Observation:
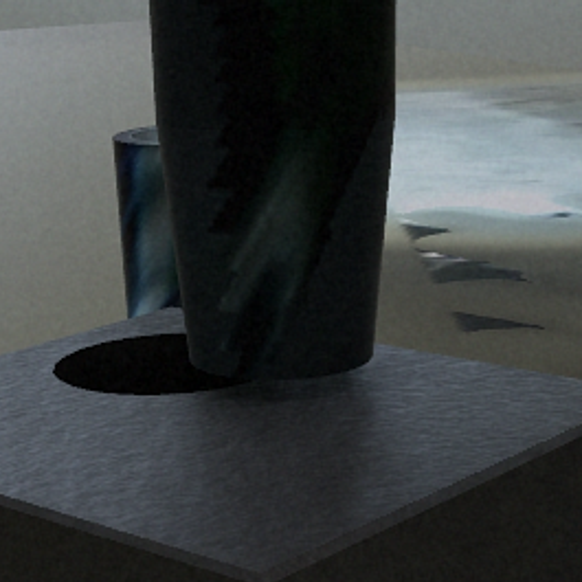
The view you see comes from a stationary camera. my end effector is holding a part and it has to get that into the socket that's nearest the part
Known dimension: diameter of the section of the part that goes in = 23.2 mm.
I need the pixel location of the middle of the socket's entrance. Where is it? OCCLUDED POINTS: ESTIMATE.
x=169, y=362
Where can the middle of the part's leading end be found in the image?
x=281, y=355
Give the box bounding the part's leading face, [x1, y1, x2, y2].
[188, 333, 374, 380]
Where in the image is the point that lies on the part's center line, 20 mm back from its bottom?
x=276, y=157
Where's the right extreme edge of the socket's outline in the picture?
x=286, y=356
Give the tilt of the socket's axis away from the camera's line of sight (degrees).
75°
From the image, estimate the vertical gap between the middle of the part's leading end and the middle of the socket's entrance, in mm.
2.0 mm
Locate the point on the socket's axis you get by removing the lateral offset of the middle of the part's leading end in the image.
x=168, y=343
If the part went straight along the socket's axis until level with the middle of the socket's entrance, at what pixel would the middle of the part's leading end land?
x=282, y=375
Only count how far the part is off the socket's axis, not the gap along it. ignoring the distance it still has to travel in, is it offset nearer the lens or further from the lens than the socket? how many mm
nearer the lens, 7.4 mm
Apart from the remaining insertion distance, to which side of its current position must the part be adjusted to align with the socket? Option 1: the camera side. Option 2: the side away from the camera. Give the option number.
2
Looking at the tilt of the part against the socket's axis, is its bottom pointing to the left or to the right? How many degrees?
Left, 1°
